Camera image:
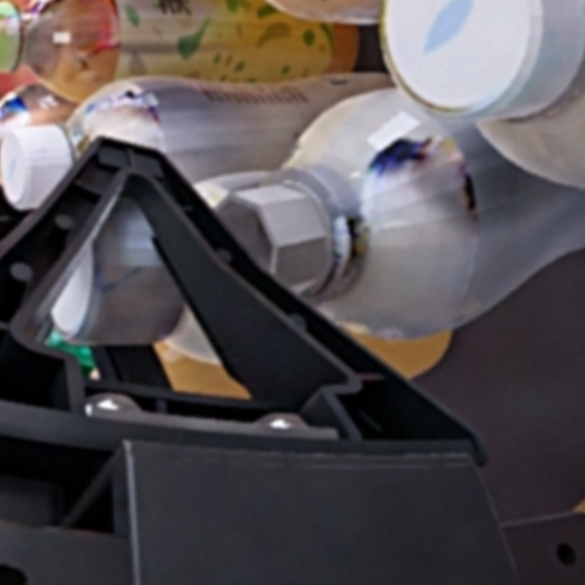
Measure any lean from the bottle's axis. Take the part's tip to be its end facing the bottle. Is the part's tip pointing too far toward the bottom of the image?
Yes
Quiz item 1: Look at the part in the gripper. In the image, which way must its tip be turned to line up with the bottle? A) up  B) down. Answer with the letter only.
A
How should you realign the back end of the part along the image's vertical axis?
Tilt it down
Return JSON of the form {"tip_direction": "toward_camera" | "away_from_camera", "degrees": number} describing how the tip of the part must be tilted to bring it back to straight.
{"tip_direction": "away_from_camera", "degrees": 6}
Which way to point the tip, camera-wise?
Away from the camera.
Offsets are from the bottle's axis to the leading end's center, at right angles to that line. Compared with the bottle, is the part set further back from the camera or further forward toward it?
Further forward
